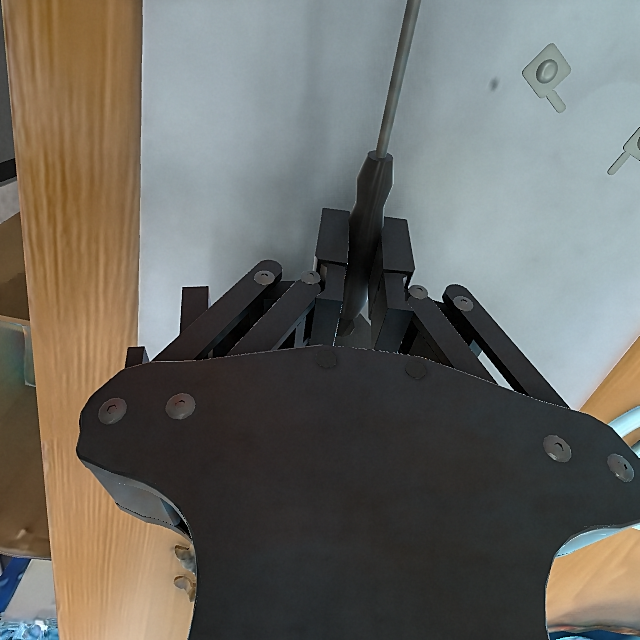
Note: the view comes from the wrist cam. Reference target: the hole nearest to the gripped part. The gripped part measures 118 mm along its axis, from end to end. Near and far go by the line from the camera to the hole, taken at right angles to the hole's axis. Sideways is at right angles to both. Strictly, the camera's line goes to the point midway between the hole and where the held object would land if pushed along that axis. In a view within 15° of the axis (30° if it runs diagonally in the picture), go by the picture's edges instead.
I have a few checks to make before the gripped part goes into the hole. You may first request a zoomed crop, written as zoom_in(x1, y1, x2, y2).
zoom_in(280, 160, 470, 350)
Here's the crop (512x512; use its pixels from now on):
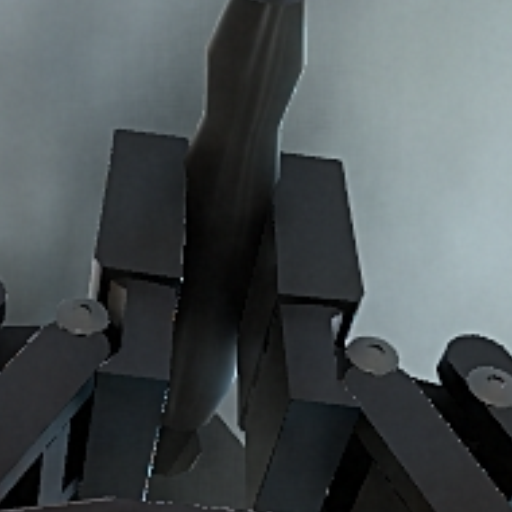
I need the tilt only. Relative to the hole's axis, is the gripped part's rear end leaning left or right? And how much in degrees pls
left, 14°
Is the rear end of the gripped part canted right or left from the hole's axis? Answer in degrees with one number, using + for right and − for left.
-14
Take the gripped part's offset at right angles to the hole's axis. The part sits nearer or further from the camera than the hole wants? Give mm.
Further, 4.6 mm.
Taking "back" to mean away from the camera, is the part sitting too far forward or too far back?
too far back
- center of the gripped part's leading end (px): (178, 412)
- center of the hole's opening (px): (149, 431)
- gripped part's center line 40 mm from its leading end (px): (247, 96)
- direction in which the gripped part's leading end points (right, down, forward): [-0.11, 0.70, 0.71]
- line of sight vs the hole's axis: 48°
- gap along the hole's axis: 0.7 mm
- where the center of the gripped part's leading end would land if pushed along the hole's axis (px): (175, 416)
